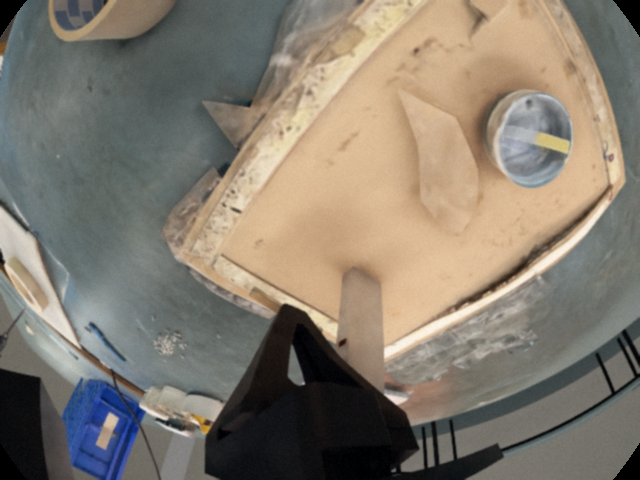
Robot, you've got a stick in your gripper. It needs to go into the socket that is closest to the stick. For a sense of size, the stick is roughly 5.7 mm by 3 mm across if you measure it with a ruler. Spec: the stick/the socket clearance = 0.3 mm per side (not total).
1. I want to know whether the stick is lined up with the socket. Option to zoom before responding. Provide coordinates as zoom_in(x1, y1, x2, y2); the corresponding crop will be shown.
zoom_in(280, 290, 380, 390)
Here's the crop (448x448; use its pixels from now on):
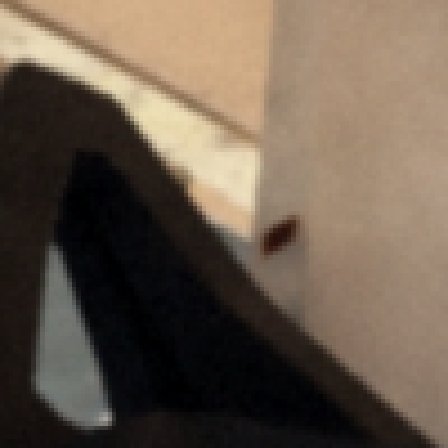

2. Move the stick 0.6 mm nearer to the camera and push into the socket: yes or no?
No. That move goes the wrong way. Tilt the stick's tail end 4.7 degrees toward the bottom of the picture and 4.7 degrees nearer to the camera, pivoting on its leading end. Turn it 15.7 degrees clockwise, as seen from its tail end. Move the stick 0.6 mm further from the camera. Then push it straight in.

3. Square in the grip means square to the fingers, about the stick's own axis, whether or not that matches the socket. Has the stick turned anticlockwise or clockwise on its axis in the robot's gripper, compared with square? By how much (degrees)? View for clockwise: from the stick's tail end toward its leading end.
Can't tell exactly from this view: probably between 12.0 degrees clockwise and 34.0 degrees anticlockwise. A closer look or another angle would help.

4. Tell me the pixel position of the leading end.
(179, 193)

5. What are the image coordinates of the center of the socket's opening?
(279, 236)

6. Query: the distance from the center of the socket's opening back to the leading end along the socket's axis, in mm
15.9 mm

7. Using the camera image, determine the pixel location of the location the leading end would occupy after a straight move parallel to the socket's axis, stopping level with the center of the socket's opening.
(280, 238)

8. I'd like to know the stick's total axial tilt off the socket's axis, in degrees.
6.6 degrees
